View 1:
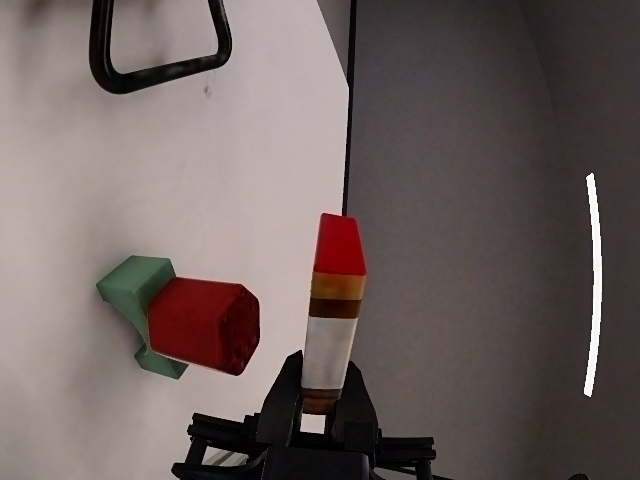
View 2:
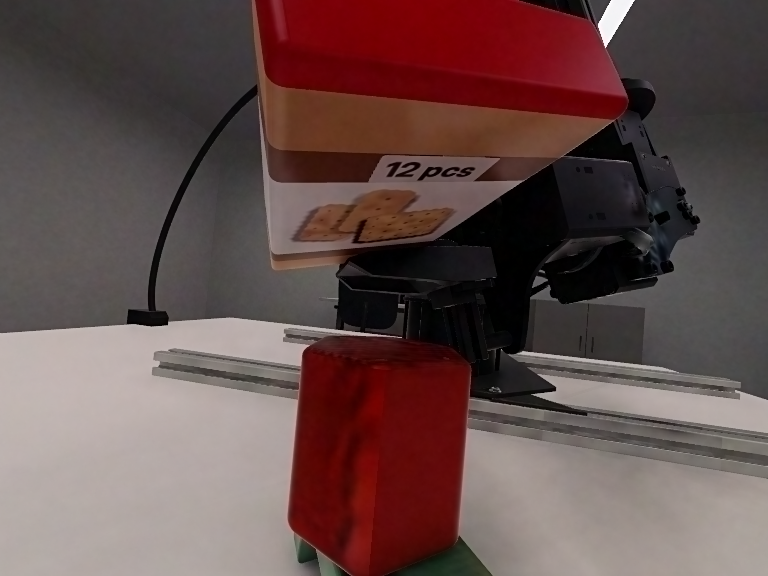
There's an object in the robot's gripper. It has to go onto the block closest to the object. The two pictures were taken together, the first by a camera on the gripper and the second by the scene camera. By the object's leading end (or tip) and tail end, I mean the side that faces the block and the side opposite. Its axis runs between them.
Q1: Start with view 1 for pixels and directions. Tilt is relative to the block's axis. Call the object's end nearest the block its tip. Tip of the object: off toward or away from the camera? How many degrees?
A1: Toward, 16.4°
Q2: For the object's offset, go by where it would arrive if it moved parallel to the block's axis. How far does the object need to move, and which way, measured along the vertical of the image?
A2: 10 mm toward the bottom
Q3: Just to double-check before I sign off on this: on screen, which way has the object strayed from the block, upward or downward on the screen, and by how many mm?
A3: Upward, 10 mm
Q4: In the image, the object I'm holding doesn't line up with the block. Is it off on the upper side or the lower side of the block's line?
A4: upper
